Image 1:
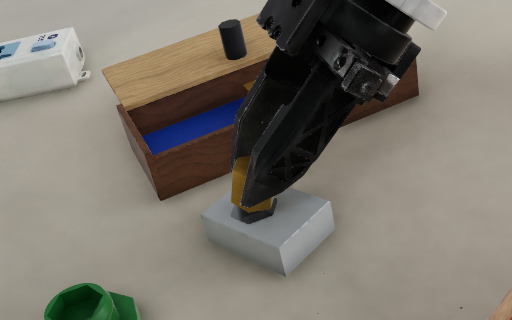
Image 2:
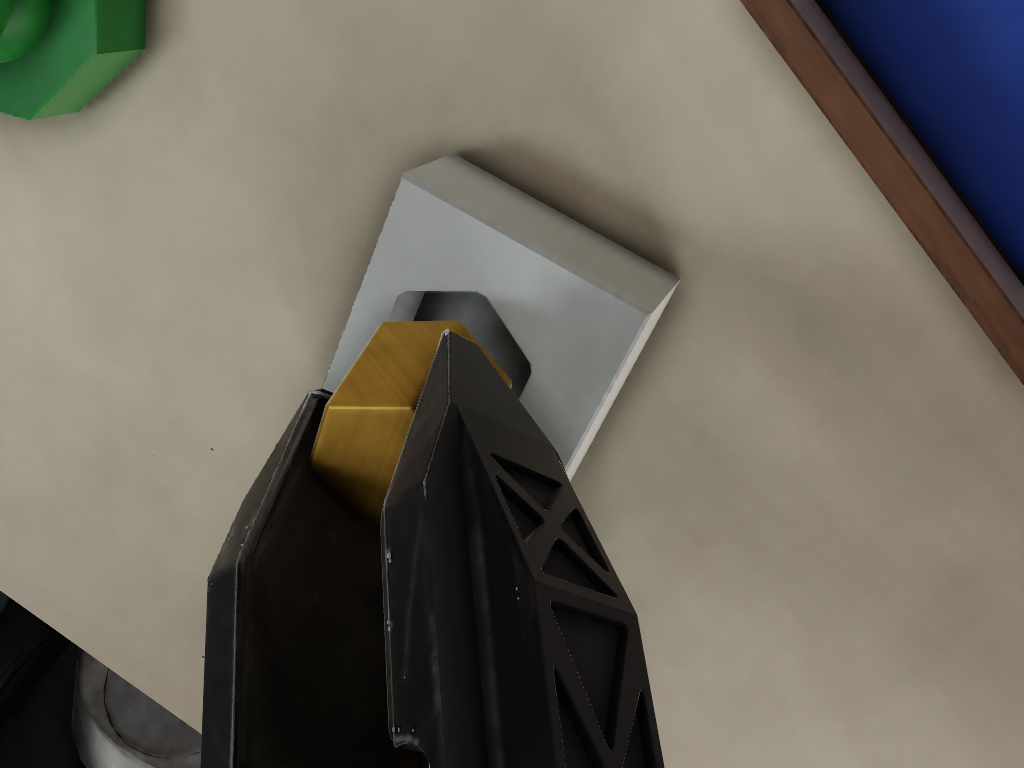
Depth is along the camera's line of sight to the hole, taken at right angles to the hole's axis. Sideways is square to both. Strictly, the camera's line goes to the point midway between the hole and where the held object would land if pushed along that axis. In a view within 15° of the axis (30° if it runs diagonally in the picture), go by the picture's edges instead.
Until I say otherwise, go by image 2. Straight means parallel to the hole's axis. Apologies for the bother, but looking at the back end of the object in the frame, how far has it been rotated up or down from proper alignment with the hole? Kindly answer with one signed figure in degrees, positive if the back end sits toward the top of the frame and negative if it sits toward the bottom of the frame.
-13.8°
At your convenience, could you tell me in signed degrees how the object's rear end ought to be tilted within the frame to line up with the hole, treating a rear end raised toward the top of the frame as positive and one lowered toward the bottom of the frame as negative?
+13.8°
